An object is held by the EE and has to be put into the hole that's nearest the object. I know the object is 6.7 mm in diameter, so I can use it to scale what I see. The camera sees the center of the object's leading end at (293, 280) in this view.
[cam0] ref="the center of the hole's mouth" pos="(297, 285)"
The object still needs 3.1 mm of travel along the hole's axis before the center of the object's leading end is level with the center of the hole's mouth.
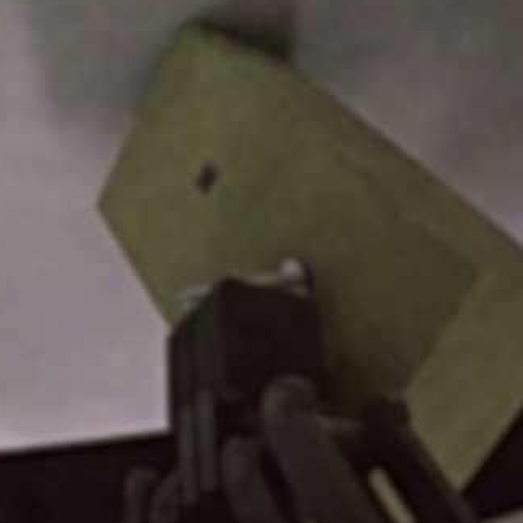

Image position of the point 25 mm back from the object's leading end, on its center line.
(170, 303)
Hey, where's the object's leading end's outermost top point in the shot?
(293, 260)
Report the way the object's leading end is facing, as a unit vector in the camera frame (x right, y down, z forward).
[0.72, -0.06, 0.69]
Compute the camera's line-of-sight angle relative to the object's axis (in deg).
47°
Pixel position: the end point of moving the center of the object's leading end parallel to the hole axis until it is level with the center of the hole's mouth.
(307, 283)
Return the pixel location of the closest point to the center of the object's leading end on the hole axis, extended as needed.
(284, 282)
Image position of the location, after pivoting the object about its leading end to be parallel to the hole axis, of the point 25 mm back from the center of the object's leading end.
(168, 256)
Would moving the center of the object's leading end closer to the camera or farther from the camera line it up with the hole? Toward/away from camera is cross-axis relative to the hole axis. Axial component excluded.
Farther
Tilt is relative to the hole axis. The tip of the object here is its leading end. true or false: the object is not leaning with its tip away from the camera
false
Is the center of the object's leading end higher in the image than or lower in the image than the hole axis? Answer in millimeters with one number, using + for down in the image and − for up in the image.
-0.7
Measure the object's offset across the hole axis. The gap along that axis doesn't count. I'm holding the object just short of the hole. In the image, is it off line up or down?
up
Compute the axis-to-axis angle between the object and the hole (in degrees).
16°
